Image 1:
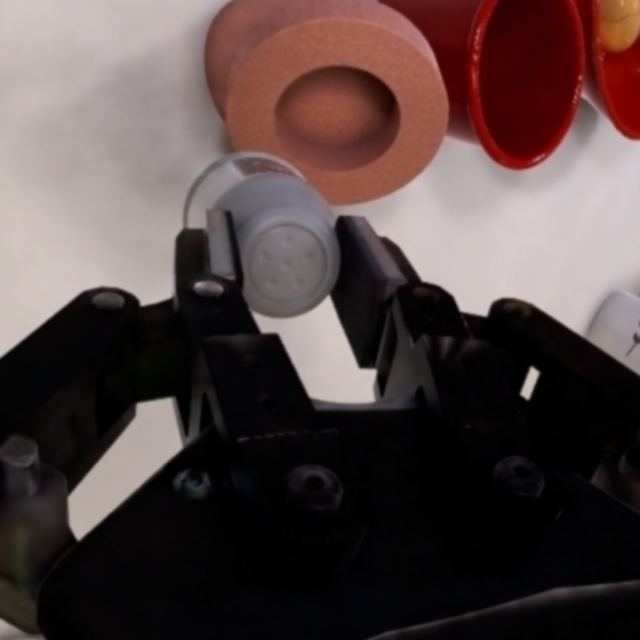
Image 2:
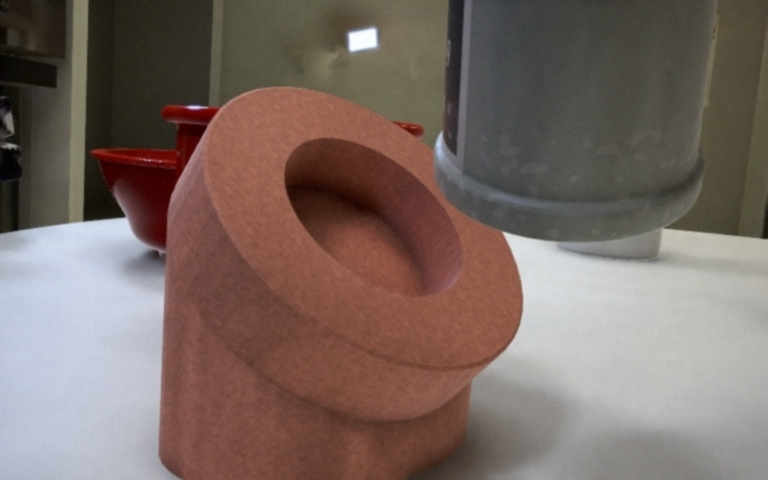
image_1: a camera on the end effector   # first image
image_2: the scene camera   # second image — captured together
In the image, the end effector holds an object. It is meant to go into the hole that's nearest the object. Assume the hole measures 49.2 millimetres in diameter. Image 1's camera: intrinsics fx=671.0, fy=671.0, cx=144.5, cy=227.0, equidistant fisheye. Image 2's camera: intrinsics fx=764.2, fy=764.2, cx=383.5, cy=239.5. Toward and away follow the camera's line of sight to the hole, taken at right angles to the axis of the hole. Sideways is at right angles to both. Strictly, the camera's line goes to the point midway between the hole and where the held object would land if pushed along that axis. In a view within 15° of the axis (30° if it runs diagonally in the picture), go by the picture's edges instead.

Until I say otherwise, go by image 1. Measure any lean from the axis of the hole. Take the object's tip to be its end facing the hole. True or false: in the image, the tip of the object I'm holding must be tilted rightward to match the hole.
True

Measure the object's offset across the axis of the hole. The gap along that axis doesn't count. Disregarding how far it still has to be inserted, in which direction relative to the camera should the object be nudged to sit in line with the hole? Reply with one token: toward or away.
toward

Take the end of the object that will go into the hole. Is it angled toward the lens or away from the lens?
Away from the lens

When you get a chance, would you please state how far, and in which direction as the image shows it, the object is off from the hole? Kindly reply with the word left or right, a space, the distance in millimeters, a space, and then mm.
left 31 mm

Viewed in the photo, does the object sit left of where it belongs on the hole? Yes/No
Yes

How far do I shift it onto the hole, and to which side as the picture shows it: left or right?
31 mm to the right
